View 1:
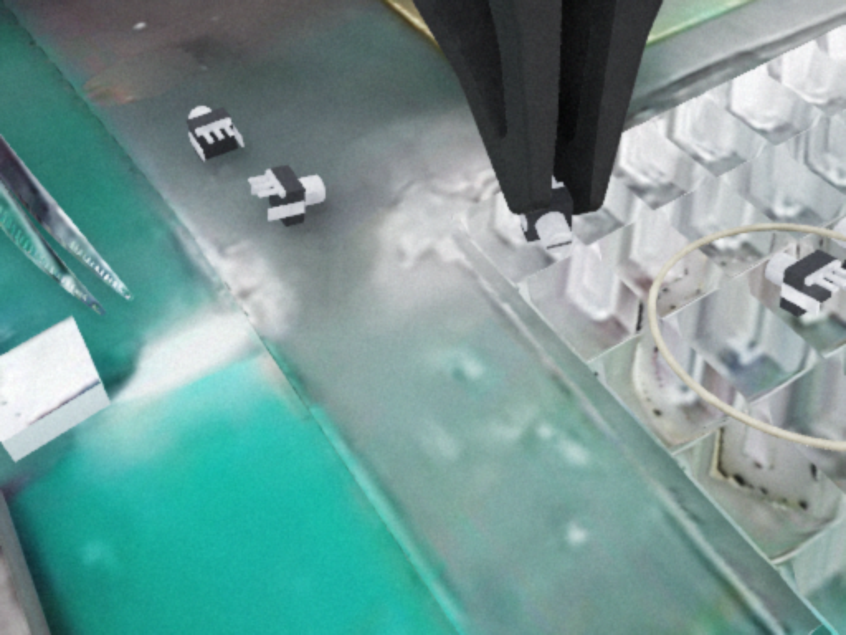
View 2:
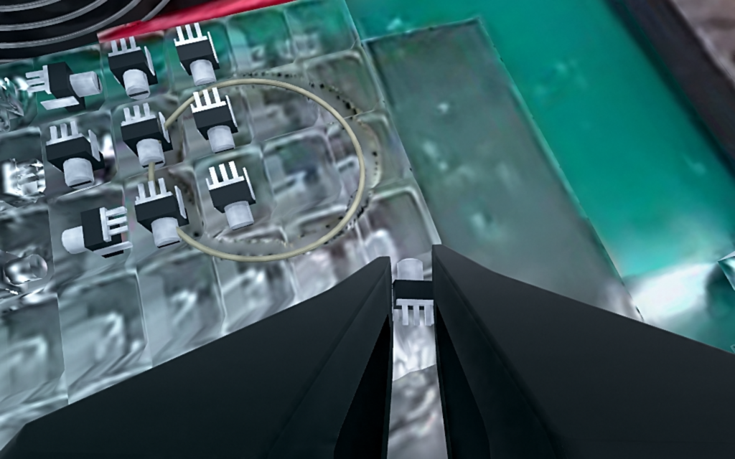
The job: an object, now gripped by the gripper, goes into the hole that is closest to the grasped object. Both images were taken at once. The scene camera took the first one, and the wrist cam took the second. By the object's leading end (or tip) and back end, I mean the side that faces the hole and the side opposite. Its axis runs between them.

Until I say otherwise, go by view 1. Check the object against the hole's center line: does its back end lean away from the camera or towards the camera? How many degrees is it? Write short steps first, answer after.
Leading end at [545, 229]
10 mm back along its center line: [547, 197]
If it were straight, that would be at [549, 194]
The difference has a component of 3.4 px towards the camera
At about 3.31 px/mm, that's 3.4 / 3.31 = 1.0 mm
Its back end leans asin(1.0 / 10) = 6° that way, so its leading end points away from the camera
Answer: towards, 6°
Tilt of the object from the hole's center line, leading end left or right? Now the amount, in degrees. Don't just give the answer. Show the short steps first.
Leading end at [545, 229]
10 mm back along its center line: [547, 197]
If it were straight, that would be at [549, 194]
The difference has a component of 2.2 px left
At about 4.95 px/mm, that's 2.2 / 4.95 = 0.4 mm
Its back end leans asin(0.4 / 10) = 2° that way, so its leading end points right
Answer: right, 2°
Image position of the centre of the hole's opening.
[518, 232]
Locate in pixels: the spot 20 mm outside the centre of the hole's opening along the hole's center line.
[523, 159]
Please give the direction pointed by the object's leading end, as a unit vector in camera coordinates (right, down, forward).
[0.08, 0.57, 0.82]
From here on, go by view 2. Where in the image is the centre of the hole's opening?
[427, 310]
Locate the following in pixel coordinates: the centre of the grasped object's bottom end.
[407, 300]
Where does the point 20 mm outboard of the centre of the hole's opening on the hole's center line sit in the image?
[445, 295]
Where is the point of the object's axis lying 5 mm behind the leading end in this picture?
[411, 295]
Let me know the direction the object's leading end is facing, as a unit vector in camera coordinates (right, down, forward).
[-0.13, 0.41, 0.90]
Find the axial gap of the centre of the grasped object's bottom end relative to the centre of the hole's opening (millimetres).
1.6 mm
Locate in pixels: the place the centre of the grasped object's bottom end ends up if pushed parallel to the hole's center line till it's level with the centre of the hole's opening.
[406, 301]
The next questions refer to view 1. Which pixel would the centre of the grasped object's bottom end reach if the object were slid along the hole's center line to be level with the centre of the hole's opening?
[545, 234]
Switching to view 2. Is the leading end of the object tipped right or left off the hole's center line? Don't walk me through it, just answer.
left
